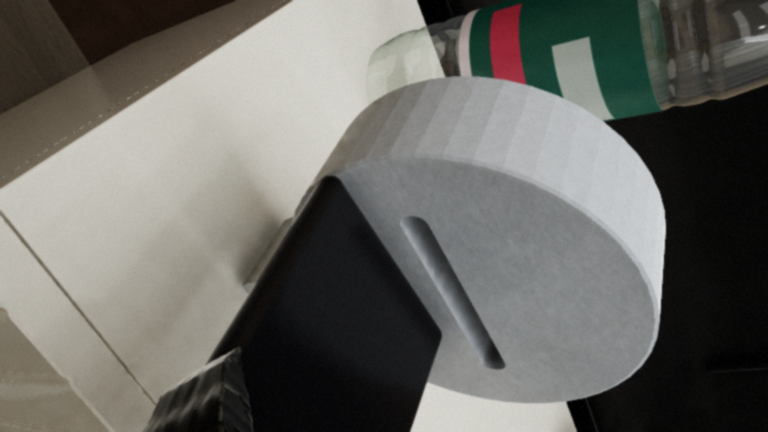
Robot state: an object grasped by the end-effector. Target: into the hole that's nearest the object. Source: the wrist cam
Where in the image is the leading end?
(388, 259)
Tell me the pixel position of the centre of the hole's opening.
(457, 300)
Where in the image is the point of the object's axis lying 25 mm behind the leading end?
(361, 321)
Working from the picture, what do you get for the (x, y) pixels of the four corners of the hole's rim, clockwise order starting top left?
(395, 217), (422, 214), (508, 370), (484, 369)
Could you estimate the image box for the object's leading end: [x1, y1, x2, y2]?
[322, 171, 444, 331]
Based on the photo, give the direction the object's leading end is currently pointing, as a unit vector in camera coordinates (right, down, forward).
[0.33, -0.68, 0.65]
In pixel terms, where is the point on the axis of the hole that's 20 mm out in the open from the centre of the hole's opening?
(440, 350)
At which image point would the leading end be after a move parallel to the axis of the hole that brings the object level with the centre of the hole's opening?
(391, 255)
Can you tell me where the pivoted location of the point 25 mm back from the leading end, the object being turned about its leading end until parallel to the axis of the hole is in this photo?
(360, 321)
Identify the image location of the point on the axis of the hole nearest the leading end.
(455, 305)
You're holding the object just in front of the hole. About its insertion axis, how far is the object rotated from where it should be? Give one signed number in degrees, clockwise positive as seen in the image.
-2°
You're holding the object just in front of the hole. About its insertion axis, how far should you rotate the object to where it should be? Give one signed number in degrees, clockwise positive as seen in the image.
+2°
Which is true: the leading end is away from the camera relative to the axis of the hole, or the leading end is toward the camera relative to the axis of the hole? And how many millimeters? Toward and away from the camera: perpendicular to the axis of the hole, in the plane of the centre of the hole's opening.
toward, 9.4 mm
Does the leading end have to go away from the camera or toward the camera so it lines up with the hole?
away
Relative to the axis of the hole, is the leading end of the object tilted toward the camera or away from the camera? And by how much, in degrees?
0°
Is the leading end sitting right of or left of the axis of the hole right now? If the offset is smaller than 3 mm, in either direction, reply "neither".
left
